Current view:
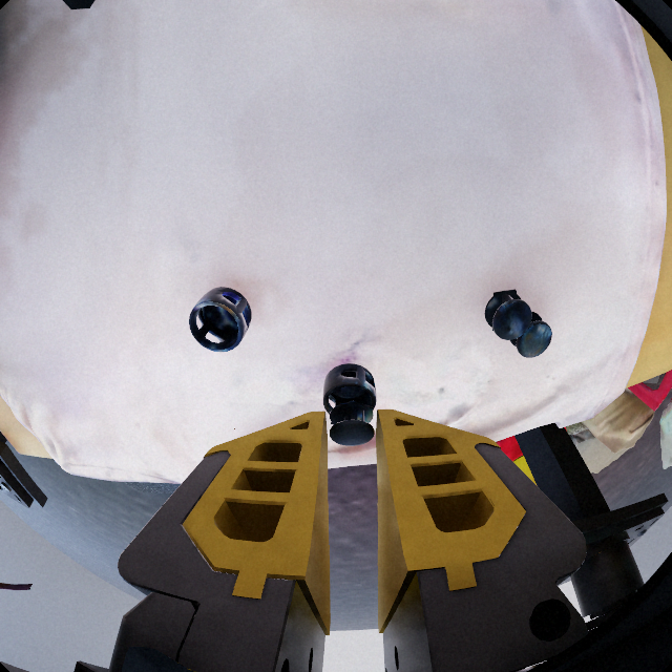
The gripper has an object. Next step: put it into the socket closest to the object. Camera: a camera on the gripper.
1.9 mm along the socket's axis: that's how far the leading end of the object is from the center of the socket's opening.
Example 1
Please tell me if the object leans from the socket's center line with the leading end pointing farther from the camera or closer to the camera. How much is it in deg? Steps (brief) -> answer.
If it were straight, the object would be seen about 45° from end-on
It's seen about 56° from end-on
Its tail end leans 56 - 45 = 11° farther from the camera, so its leading end points closer to the camera
Answer: 11° closer

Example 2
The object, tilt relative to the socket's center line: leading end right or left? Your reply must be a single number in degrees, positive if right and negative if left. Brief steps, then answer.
Leading end at (351, 414)
10 mm back along its center line: (352, 443)
If it were straight, that would be at (352, 439)
The difference has a component of 0.1 px right
At about 3.56 px/mm, that's 0.1 / 3.56 = 0.0 mm
Its tail end leans asin(0.0 / 10) = 0° that way
Answer: 0

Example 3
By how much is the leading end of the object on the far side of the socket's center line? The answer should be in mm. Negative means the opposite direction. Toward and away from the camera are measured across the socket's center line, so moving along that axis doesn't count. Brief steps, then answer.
Leading end at (351, 414), socket at (349, 403)
Gap along the axis ≈ 1.9 mm
Pushed straight in, it lands at (351, 410)
Its miss has a component of 6.1 px farther from the camera
Scale that way ≈ 2.37 px/mm
Offset = 6.1 / 2.37 = 2.6 mm
Answer: +2.6
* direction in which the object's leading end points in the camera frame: [0.01, -0.67, 0.74]
